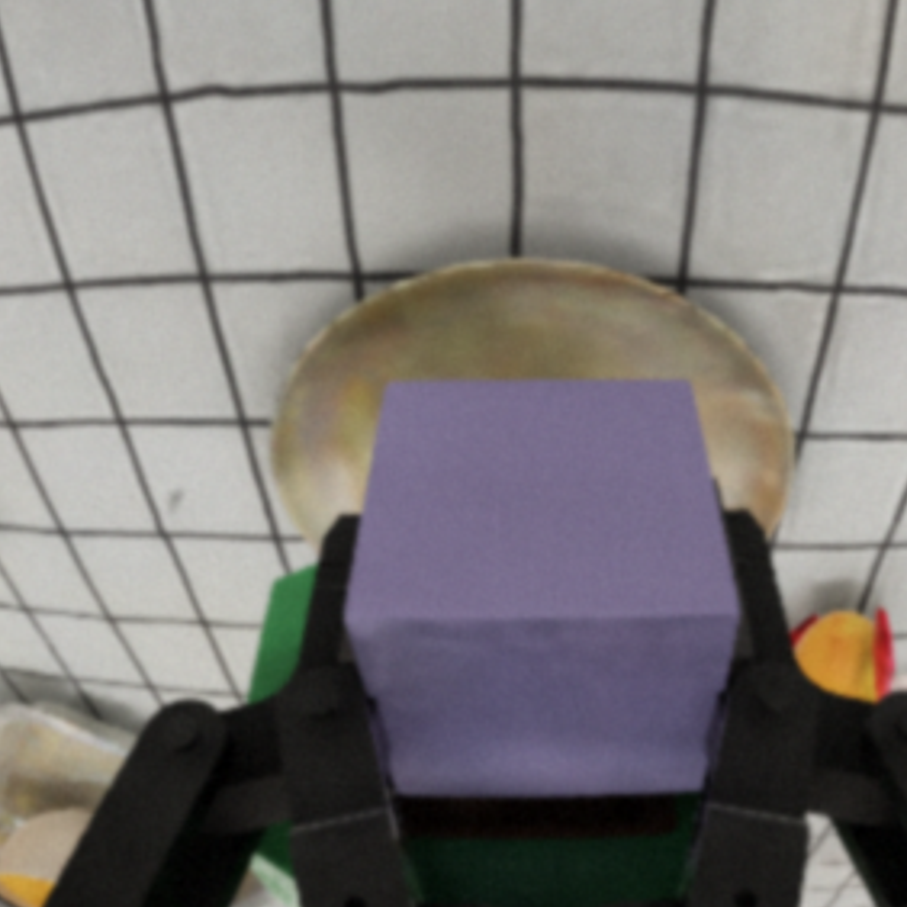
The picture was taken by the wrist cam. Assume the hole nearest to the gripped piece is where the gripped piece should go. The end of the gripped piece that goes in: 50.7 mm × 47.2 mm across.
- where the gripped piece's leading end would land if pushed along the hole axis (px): (547, 689)
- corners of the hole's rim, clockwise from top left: (372, 591), (640, 590), (662, 822), (342, 821)
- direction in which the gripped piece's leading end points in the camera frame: [-0.01, 0.76, 0.65]
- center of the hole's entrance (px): (503, 700)
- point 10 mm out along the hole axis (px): (501, 670)
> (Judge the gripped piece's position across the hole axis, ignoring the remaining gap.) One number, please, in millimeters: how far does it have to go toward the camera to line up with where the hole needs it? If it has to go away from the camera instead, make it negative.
+1.8 mm
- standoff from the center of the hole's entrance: 2.6 mm
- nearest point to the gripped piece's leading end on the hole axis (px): (503, 692)
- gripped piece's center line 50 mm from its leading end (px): (547, 478)
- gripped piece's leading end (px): (547, 682)
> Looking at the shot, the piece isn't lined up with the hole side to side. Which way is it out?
Right
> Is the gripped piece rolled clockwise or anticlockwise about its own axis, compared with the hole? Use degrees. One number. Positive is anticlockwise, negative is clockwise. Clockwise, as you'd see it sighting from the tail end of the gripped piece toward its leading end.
0
